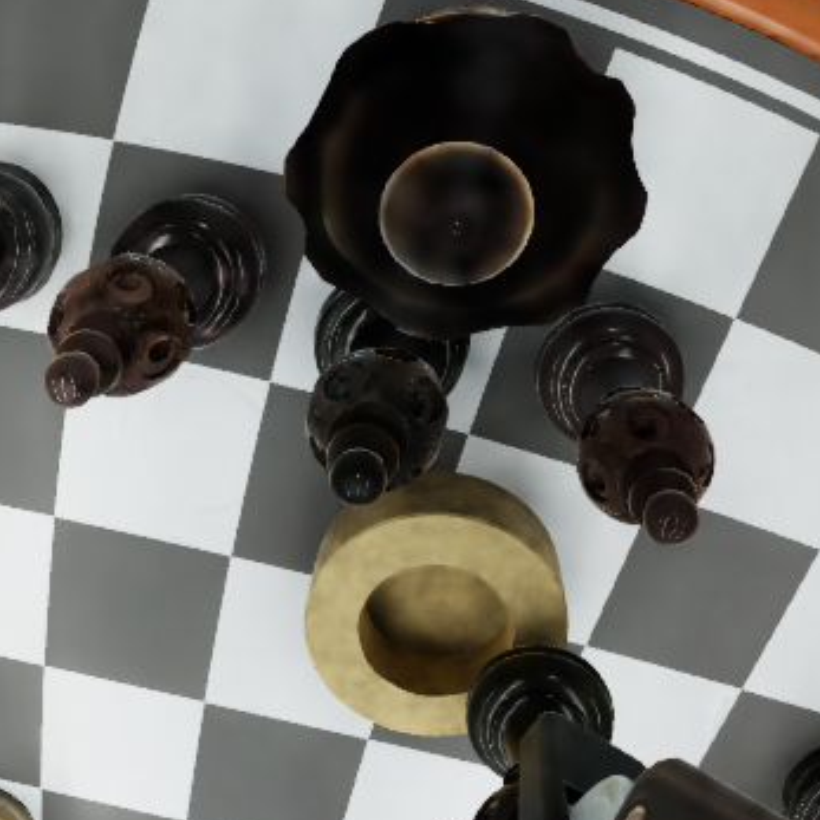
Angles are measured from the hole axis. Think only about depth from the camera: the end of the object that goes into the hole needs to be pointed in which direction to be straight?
Toward the camera
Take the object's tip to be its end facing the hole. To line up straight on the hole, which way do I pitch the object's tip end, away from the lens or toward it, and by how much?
Toward the lens, 7°
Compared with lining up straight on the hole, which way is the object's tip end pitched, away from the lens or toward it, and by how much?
Away from the lens, 7°
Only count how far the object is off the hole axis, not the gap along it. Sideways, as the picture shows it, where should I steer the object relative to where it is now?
Further left
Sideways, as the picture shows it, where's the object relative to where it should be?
Too far right
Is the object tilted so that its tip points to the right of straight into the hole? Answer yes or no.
yes
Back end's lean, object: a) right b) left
b
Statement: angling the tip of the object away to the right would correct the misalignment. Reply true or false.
false
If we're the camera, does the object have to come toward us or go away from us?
toward us
